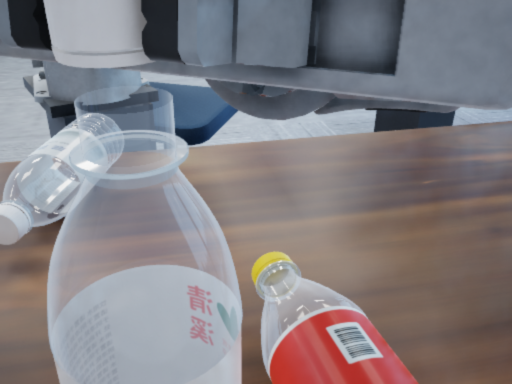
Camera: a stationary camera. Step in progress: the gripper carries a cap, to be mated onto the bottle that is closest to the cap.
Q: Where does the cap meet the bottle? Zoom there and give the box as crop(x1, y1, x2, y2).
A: crop(10, 0, 270, 260)
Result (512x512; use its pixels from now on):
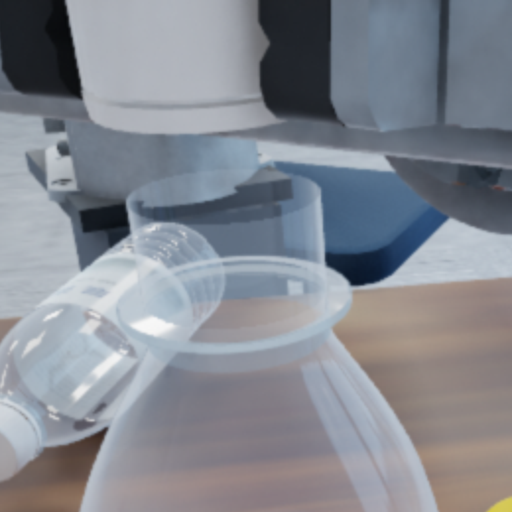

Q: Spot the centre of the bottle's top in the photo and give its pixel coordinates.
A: [237, 291]

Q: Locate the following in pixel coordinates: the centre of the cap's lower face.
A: [212, 104]

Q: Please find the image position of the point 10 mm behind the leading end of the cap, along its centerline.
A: [200, 25]

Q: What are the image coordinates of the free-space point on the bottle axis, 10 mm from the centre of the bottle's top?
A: [229, 225]

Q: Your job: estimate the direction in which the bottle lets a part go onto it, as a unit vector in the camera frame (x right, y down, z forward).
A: [-0.01, 0.89, 0.46]

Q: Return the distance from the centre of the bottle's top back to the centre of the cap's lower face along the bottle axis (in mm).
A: 27 mm

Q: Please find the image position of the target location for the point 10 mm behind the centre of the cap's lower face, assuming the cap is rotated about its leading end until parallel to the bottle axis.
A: [202, 24]

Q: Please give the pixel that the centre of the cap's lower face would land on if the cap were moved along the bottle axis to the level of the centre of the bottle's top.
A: [233, 291]

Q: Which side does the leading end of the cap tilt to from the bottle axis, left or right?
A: Right

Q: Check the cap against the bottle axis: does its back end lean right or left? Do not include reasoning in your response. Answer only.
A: Left
